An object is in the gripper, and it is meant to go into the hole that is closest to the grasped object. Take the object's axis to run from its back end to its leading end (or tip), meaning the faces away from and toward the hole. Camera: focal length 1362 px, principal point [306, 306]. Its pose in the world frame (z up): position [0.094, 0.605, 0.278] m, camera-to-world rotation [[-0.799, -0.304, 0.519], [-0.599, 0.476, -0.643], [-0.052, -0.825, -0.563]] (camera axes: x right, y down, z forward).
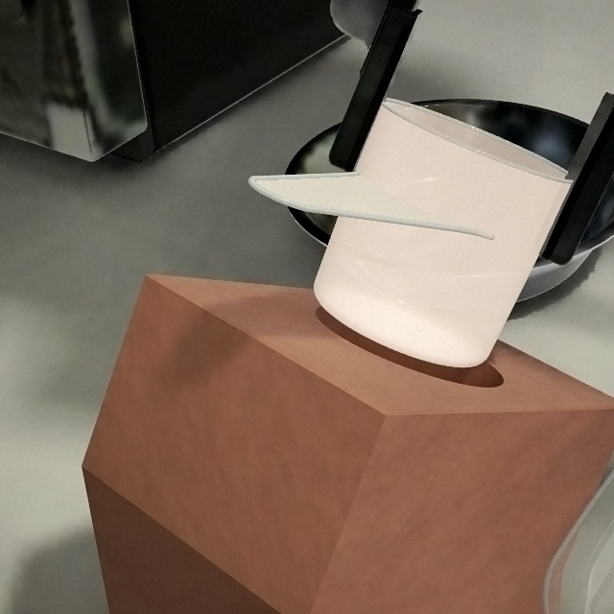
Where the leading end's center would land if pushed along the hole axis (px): [393, 337]

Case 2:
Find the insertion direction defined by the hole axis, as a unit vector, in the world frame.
[0.09, 0.51, -0.86]
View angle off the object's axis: 76°

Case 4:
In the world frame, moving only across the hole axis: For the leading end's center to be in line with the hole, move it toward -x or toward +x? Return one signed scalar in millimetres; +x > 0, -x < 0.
-4

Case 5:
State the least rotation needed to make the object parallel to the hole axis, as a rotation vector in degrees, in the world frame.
[1, 3, 2]

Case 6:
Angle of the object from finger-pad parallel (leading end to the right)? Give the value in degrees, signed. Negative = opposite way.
1

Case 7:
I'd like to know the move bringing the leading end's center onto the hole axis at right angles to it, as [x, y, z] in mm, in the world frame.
[-4.2, -0.4, -0.7]
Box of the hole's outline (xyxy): [315, 305, 503, 387]
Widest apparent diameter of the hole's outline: 201 px
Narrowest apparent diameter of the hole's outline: 42 px

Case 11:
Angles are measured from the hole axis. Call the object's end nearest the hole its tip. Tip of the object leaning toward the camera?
No

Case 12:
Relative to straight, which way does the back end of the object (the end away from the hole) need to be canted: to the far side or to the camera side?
Far side
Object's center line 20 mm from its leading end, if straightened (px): [427, 249]

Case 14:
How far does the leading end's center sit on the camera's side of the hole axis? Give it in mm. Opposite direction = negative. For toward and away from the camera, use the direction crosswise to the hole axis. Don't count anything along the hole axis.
-1
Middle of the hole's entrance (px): [409, 344]
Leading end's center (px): [396, 328]
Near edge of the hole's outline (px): [402, 365]

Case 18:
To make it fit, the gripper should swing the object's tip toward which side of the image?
Right
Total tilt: 3°
